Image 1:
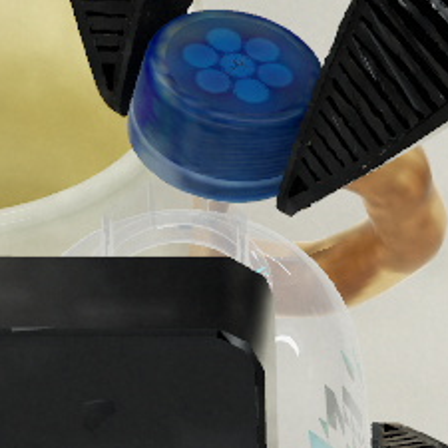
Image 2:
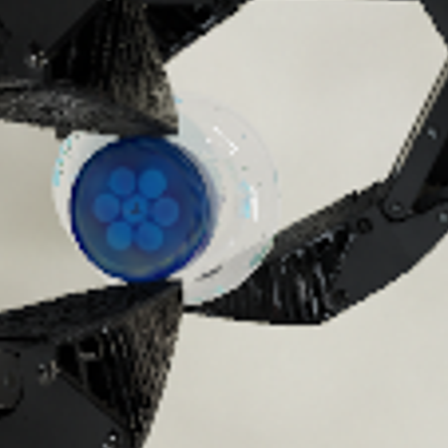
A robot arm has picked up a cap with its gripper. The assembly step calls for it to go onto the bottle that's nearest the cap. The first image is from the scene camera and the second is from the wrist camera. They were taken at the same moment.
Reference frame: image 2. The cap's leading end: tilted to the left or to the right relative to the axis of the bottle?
right

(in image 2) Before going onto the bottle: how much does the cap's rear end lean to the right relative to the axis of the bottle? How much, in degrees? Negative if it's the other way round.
-17.7

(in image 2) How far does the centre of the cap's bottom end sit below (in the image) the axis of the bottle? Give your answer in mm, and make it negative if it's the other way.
-0.6

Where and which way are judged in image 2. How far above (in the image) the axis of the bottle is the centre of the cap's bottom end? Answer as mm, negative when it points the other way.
0.6

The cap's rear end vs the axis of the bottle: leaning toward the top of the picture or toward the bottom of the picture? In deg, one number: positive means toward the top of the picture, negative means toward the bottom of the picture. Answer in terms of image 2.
3.0

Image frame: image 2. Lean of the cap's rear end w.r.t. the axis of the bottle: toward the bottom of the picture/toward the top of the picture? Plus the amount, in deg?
3.0 deg up

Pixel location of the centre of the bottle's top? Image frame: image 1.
(172, 239)

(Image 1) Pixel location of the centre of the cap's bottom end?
(219, 141)

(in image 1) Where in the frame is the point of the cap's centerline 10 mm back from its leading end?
(230, 95)

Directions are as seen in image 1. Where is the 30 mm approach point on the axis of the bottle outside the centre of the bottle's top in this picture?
(164, 131)

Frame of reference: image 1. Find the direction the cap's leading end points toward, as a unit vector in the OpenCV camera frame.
[-0.20, 0.71, 0.67]

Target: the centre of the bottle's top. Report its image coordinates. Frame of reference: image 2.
(198, 205)

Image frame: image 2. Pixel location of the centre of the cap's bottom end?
(150, 208)

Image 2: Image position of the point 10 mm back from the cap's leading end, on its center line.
(142, 209)

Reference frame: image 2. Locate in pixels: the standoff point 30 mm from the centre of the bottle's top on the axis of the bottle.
(222, 213)

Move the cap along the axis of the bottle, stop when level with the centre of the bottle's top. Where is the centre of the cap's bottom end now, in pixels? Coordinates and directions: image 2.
(144, 205)

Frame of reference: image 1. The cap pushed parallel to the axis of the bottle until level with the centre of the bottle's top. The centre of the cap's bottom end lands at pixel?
(222, 187)

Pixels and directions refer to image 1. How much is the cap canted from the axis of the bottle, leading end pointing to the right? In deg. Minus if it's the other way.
-13.4

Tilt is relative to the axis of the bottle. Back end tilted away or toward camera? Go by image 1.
away

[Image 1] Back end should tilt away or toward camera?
toward
